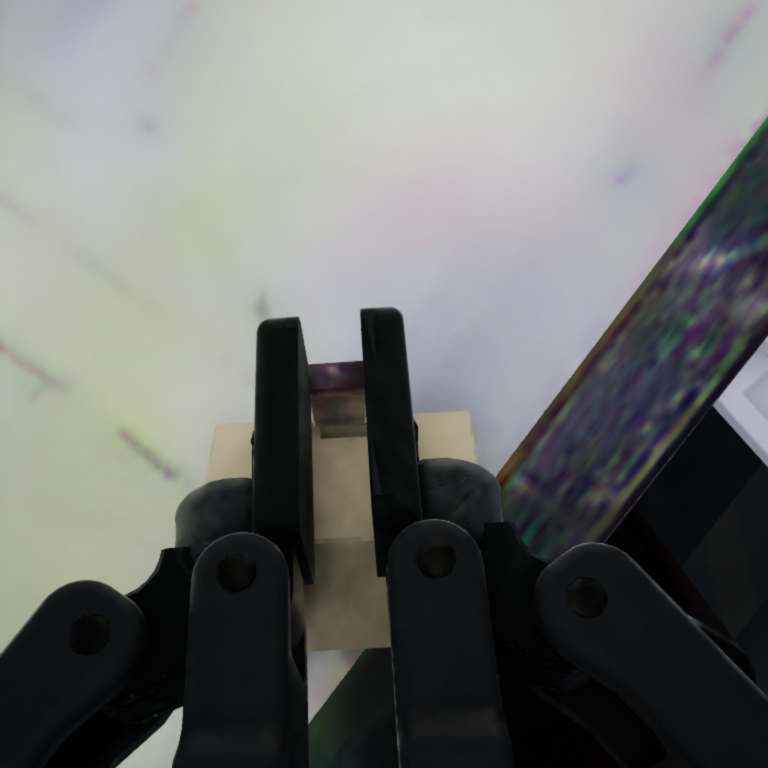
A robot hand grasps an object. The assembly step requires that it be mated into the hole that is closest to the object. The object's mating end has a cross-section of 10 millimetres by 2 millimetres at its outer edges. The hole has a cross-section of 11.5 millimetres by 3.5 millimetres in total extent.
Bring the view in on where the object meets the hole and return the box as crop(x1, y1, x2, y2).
crop(210, 310, 390, 490)
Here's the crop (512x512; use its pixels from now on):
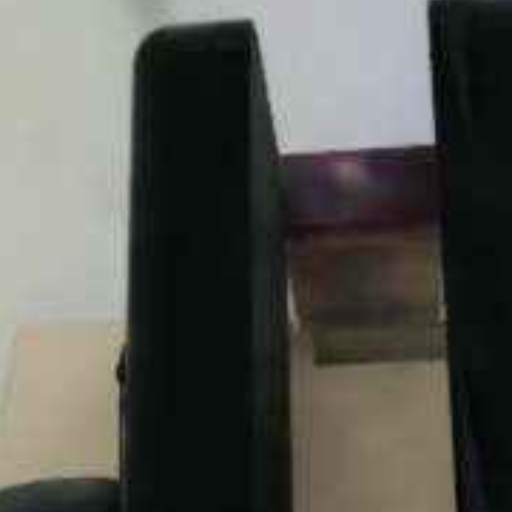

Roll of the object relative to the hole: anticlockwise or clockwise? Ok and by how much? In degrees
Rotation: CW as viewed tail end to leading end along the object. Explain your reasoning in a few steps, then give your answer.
Across its leading end, its midline runs from [295, 323] to [442, 312]
Matched to the hole, that would run from [295, 320] to [443, 315]
So it's rolled about 3° anticlockwise
=> 3° anticlockwise

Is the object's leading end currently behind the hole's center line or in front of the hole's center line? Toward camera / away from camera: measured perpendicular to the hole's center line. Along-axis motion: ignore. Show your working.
Leading end at [369, 318], hole at [396, 344]
Gap along the axis ≈ 0.8 mm
Pushed straight in, it lands at [370, 326]
Its miss has a component of 20.8 px away from the viewer
Scale that way ≈ 9.63 px/mm
Offset = 20.8 / 9.63 = 2.2 mm
=> Behind

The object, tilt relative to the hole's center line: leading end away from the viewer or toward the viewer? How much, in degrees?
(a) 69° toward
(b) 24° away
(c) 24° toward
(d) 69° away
b
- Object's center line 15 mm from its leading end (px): [361, 215]
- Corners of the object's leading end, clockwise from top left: [295, 310], [441, 299], [444, 326], [296, 336]
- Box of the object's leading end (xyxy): [295, 299, 444, 336]
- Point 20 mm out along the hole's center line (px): [375, 103]
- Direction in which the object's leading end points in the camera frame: [-0.01, 0.47, 0.88]
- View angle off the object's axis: 25°
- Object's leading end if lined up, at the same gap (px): [395, 336]
